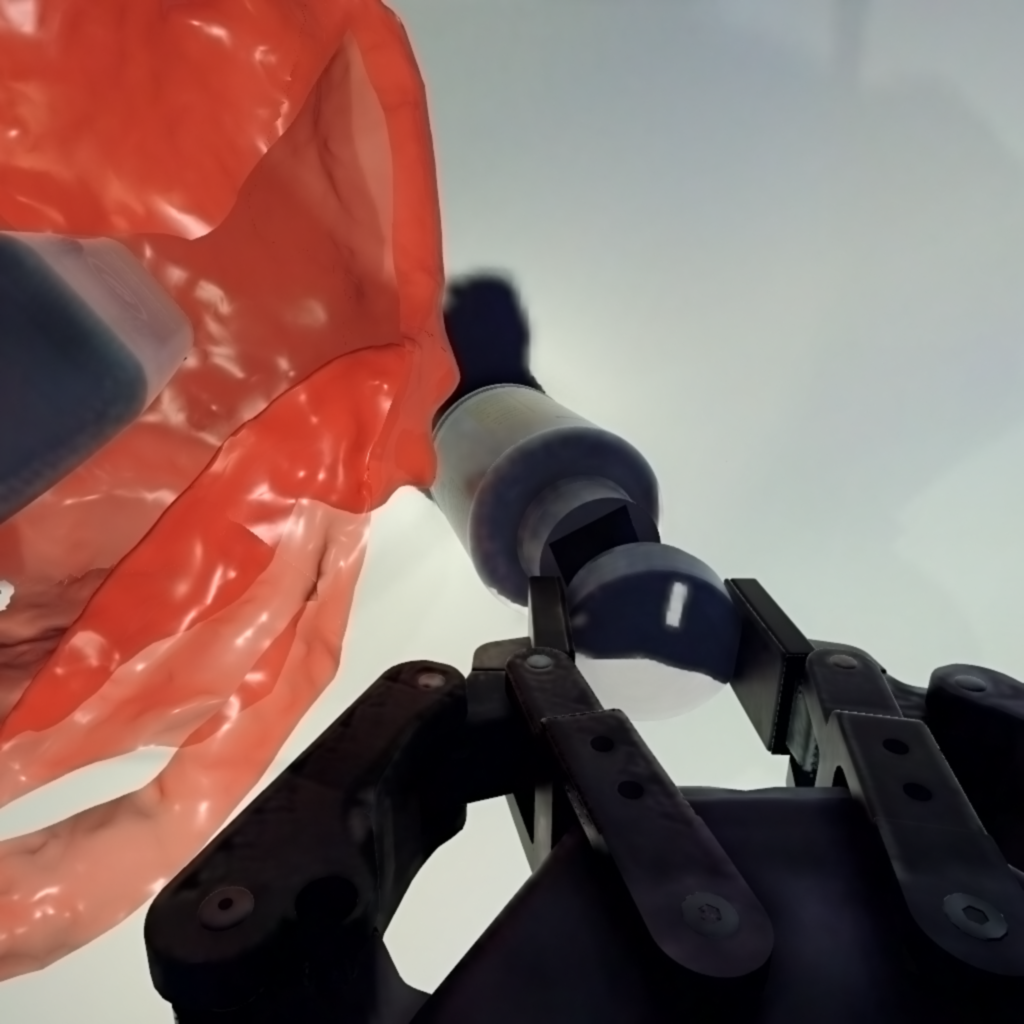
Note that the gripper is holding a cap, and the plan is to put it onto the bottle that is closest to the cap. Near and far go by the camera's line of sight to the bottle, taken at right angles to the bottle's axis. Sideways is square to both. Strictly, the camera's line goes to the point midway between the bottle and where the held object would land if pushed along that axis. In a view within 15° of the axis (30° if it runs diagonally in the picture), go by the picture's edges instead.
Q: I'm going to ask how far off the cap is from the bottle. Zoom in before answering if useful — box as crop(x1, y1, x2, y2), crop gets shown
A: crop(450, 400, 740, 690)
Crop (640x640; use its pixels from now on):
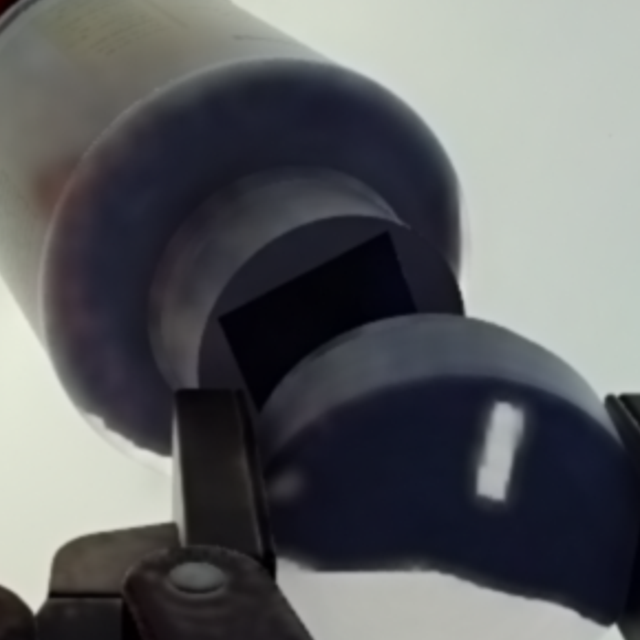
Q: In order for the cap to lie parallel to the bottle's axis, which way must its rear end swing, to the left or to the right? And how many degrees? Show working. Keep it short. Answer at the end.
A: Leading end at (418, 464)
10 mm back along its center line: (434, 520)
If it were straight, that would be at (462, 509)
The difference has a component of 27.8 px to the left
At about 10.0 px/mm, that's 27.8 / 10.0 = 2.8 mm
Its rear end leans asin(2.8 / 10) = 16° that way, so its leading end points to the right
Final answer: Right, 16°
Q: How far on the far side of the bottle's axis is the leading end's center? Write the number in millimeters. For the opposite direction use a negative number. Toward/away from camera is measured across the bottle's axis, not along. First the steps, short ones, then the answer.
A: Leading end at (418, 464), bottle at (334, 352)
Gap along the axis ≈ 12.4 mm
Pushed straight on, it lands at (370, 414)
Its miss has a component of 70.1 px further from the camera
Scale that way ≈ 7.51 px/mm
Offset = 70.1 / 7.51 = 9.3 mm
Final answer: 9.3
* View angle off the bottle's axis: 33°
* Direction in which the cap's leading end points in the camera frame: [0.01, -0.44, 0.90]
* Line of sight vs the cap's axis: 35°
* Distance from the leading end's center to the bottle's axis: 9.6 mm
